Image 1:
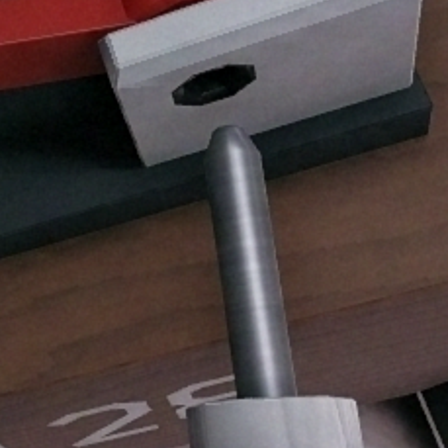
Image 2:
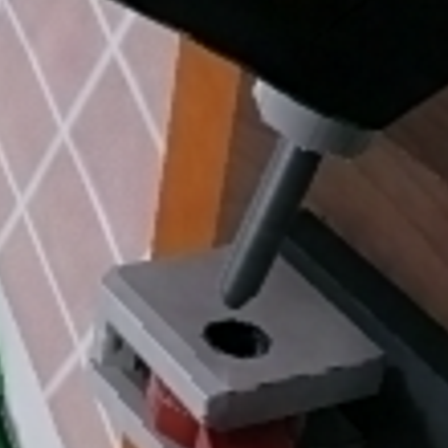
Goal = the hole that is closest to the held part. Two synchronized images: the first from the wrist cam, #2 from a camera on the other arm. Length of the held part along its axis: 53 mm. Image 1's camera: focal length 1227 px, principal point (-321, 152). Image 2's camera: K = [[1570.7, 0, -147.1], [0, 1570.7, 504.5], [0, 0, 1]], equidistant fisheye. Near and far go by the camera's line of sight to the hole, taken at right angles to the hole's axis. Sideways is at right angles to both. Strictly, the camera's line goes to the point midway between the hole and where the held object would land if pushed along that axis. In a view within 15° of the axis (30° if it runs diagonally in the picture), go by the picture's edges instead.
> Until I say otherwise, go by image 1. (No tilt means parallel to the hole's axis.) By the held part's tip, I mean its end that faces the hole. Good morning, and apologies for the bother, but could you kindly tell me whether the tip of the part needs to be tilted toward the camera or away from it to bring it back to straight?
Away

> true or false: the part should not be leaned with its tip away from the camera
false

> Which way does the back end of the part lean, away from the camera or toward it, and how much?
Away from the camera, 6 degrees.

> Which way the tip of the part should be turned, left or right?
It should be turned to the left.

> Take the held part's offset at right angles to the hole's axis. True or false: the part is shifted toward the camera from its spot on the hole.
True

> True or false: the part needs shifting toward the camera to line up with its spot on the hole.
False

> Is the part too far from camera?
No
